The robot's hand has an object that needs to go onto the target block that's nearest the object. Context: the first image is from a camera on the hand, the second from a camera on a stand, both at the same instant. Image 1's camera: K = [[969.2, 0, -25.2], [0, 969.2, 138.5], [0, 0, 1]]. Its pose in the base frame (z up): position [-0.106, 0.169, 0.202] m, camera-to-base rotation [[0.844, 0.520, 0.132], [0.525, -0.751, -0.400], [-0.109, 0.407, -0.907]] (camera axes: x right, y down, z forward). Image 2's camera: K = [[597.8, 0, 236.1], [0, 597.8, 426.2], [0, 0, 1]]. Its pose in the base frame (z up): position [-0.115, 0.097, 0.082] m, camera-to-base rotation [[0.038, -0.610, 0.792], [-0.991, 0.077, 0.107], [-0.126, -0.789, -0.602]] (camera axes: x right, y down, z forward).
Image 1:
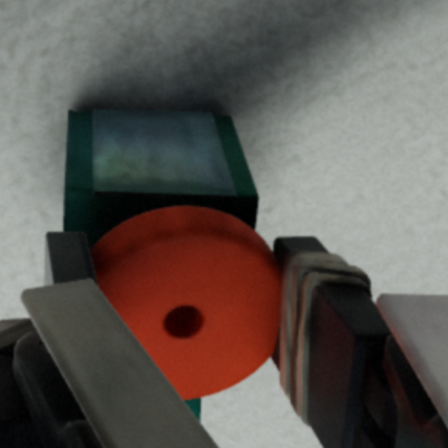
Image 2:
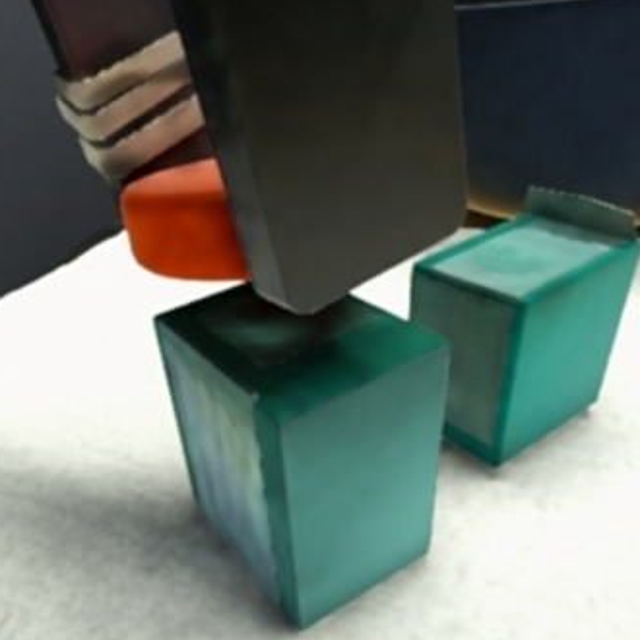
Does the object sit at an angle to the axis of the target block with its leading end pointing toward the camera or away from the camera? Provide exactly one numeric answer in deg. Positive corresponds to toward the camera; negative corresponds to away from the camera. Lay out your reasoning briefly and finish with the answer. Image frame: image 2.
Leading end at (274, 241)
10 mm back along its center line: (265, 157)
If it were straight, that would be at (267, 159)
The difference has a component of 2.8 px away from the camera
At about 2.13 px/mm, that's 2.8 / 2.13 = 1.3 mm
Its rear end leans asin(1.3 / 10) = 7° that way, so its leading end points toward the camera
Final answer: 7
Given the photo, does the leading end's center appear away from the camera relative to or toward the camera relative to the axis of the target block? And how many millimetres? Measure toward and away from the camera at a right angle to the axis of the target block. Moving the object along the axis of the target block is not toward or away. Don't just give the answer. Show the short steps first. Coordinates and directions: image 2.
Image 2: leading end at (274, 241), target block at (284, 320)
Image 1: leading end at (173, 290), target block at (157, 255)
Let g be the gap along the axis, d the offset away from image 2's camera, and s the offset to the right in image 2
s ≈ -0.3 mm
In image 2 it looks 10.1 mm out along the axis: 0.89 g + 0.46 d = 10.1
In image 1 it looks 2.1 mm across the axis (right is positive): 0.76 d - 0.66 s = 2.1
Solving: g = 10.1 mm, d = 2.5 mm
Final answer: 2.5 mm away
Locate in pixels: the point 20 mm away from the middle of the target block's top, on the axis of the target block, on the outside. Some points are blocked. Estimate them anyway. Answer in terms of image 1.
(164, 316)
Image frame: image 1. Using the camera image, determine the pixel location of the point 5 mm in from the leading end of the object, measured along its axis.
(179, 307)
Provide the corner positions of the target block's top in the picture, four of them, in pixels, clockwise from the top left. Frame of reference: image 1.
(65, 189), (259, 195), (245, 318), (63, 310)
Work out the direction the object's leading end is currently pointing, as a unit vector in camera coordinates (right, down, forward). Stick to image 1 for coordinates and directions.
[-0.01, -0.46, 0.89]
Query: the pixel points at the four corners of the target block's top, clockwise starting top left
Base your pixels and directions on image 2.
(145, 310), (290, 257), (453, 333), (273, 417)
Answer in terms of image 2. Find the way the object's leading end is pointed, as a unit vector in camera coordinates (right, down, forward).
[0.14, 0.86, 0.49]
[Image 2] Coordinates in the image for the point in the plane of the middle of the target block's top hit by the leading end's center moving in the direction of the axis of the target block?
(281, 312)
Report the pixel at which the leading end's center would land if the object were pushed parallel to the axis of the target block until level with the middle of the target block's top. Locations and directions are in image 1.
(169, 260)
